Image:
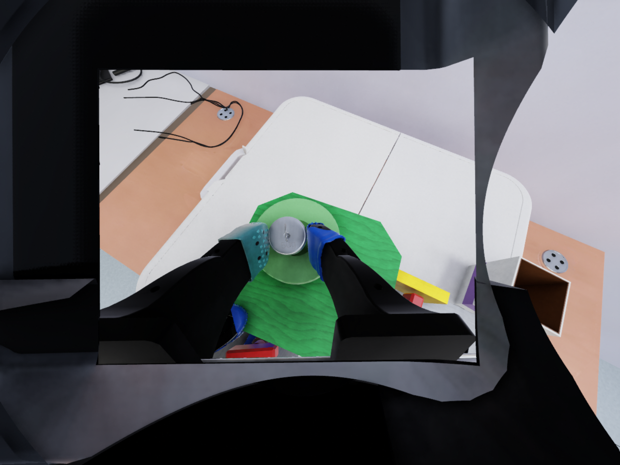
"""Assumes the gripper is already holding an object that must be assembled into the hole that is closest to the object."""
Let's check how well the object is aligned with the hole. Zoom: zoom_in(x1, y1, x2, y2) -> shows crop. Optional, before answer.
zoom_in(230, 180, 330, 280)
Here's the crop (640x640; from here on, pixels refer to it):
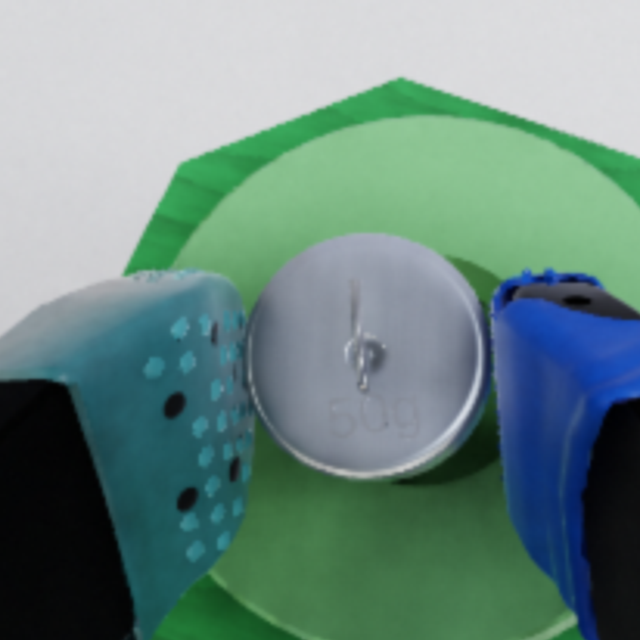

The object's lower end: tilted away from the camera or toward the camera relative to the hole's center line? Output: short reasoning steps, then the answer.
Lower end at (380, 368)
20 mm back along its center line: (359, 348)
If it were straight, that would be at (357, 305)
The difference has a component of 39.7 px toward the camera
At about 9.98 px/mm, that's 39.7 / 9.98 = 4.0 mm
Its rear end leans asin(4.0 / 20) = 12° that way, so its lower end points away from the camera
Final answer: Away

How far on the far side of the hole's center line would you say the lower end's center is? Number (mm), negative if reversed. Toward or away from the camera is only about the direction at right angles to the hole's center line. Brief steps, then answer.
Lower end at (380, 368), hole at (422, 366)
Gap along the axis ≈ 10.3 mm
Pushed straight in, it lands at (390, 394)
Its miss has a component of 17.5 px toward the camera
Scale that way ≈ 8.03 px/mm
Offset = 17.5 / 8.03 = 2.2 mm
Final answer: -2.2

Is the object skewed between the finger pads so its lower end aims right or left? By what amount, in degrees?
Right, 1°

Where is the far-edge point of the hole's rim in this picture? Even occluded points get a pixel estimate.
(387, 259)

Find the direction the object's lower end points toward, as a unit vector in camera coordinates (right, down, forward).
[-0.01, 0.12, 0.99]

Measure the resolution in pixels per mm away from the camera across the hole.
8.0

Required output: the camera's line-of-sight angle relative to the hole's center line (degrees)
18°
